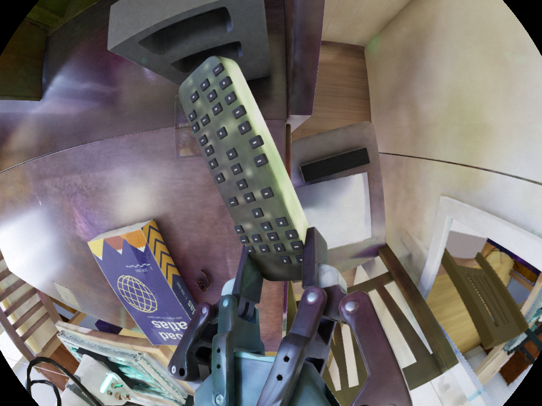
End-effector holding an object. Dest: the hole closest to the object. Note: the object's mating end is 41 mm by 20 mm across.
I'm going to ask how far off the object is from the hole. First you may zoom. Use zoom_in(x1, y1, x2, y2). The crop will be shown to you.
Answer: zoom_in(30, 0, 340, 310)
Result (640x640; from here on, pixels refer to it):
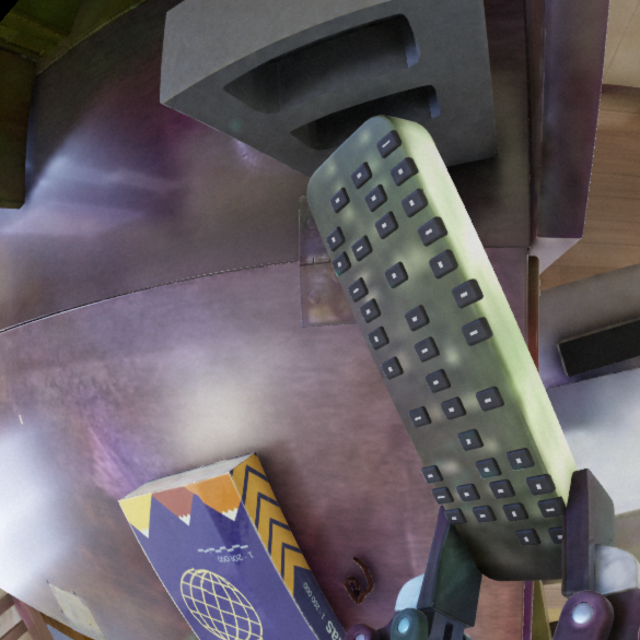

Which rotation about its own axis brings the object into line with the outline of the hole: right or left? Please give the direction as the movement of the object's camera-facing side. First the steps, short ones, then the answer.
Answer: Across its leading end, its midline runs from [326, 180] to [396, 114]
Matched to the hole, that would run from [310, 176] to [409, 123]
So it's rolled about 28° left
Answer: right

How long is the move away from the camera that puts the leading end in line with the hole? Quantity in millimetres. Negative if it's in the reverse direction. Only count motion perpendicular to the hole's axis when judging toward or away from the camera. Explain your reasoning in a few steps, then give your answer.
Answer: Leading end at [358, 148], hole at [368, 120]
Gap along the axis ≈ 10.0 mm
Pushed straight in, it lands at [354, 121]
Its miss has a component of 1.3 px towards the camera
Scale that way ≈ 1.36 px/mm
Offset = 1.3 / 1.36 = 1.0 mm
Answer: 1.0

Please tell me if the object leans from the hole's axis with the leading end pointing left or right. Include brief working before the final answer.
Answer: Leading end at [358, 148]
50 mm back along its center line: [420, 290]
If it were straight, that would be at [387, 303]
The difference has a component of 34.7 px right
At about 3.47 px/mm, that's 34.7 / 3.47 = 10.0 mm
Its rear end leans asin(10.0 / 50) = 12° that way, so its leading end points left
Answer: left

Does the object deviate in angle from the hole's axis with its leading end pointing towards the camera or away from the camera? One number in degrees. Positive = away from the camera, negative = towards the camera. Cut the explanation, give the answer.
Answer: 6
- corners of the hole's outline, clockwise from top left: [285, 131], [432, 83], [445, 115], [317, 153]
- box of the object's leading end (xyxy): [307, 111, 409, 180]
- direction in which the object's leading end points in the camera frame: [-0.40, -0.90, -0.18]
